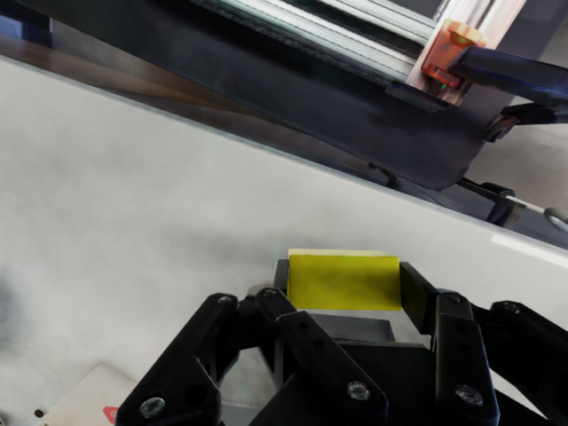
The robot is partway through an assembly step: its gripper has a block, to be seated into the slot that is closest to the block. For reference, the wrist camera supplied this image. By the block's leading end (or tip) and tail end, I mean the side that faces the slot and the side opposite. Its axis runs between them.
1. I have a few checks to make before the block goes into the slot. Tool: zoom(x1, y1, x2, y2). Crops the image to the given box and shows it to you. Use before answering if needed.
zoom(220, 210, 430, 420)
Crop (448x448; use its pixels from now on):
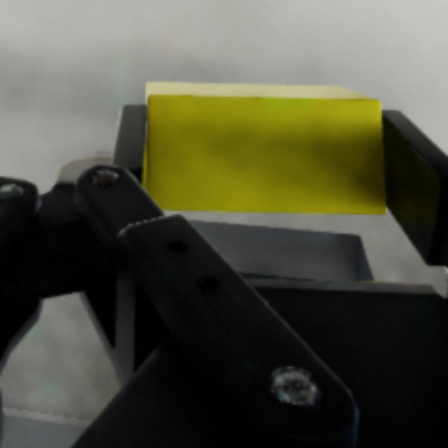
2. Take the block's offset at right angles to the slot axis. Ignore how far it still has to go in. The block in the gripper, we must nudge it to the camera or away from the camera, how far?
To the camera, 2.1 mm.
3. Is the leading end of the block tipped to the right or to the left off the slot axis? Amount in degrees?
Right, 1°
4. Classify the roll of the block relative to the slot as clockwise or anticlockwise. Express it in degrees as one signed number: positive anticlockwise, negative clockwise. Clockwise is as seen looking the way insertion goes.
9
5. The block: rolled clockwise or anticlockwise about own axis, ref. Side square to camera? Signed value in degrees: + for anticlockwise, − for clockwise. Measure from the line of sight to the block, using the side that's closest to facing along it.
11
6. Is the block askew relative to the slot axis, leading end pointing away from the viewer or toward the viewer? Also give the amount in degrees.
Toward, 17°
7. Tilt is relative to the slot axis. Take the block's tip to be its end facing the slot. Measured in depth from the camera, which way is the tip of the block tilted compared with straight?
Toward the camera
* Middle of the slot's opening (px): (255, 259)
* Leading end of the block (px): (255, 196)
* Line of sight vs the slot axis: 51°
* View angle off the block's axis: 73°
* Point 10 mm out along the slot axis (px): (256, 229)
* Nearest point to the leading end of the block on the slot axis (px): (257, 201)
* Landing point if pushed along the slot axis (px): (253, 254)
